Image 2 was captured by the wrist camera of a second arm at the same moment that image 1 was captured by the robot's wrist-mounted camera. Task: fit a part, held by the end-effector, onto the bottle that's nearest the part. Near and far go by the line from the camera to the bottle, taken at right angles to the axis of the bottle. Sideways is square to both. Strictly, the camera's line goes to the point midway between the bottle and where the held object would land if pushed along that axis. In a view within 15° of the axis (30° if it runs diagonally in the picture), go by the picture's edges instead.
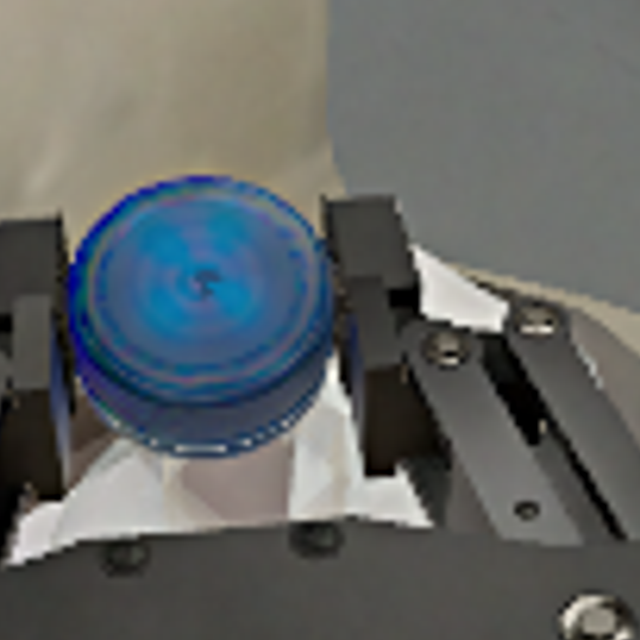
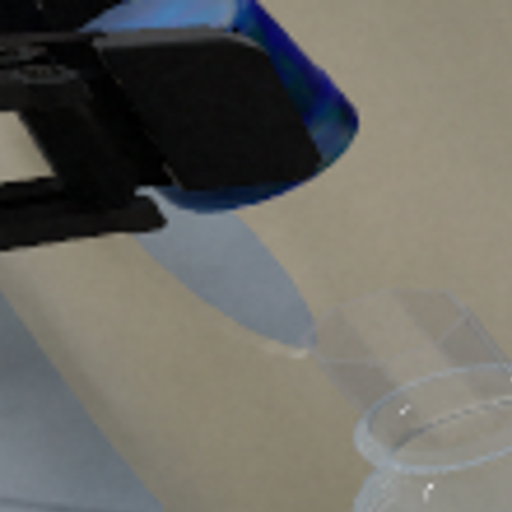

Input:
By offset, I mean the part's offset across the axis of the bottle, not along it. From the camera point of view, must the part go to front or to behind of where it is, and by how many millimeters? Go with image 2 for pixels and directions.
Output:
To front, 6.6 mm
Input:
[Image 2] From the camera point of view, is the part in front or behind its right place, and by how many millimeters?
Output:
Behind, 6.6 mm
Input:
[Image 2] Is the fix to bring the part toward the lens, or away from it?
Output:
Toward the lens, 6.6 mm.
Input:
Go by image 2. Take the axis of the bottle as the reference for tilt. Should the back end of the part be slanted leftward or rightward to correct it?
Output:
It should be slanted rightward.
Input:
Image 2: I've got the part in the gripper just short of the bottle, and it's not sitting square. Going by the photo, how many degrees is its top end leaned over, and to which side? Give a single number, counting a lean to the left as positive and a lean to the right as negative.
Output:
7°
